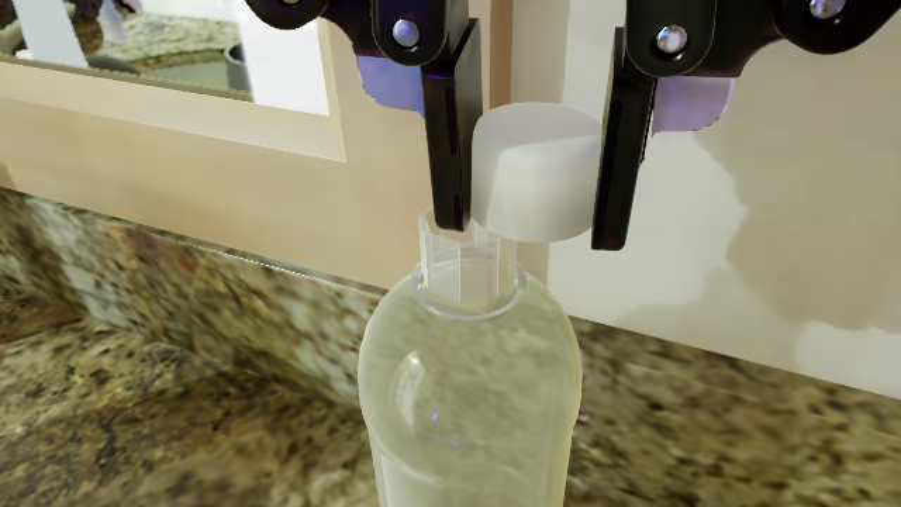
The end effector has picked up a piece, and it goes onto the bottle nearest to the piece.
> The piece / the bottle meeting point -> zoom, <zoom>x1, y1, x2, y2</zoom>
<zoom>380, 70, 730, 420</zoom>
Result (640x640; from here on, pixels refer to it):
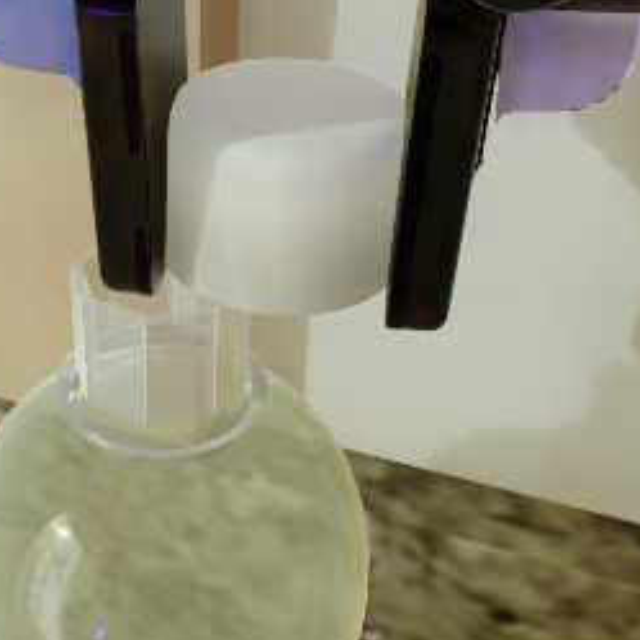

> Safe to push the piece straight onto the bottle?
Not yet. Move the piece 14 mm to the left and 2 mm away from the viewer. Then slide it straight on.
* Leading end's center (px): (278, 251)
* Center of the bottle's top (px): (159, 270)
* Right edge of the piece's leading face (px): (398, 255)
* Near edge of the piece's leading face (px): (282, 317)
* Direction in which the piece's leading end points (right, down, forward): [0.01, 0.82, 0.57]
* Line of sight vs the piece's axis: 60 deg

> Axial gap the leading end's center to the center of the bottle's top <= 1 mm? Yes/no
No
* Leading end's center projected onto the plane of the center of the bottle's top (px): (276, 283)
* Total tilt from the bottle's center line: 1 deg
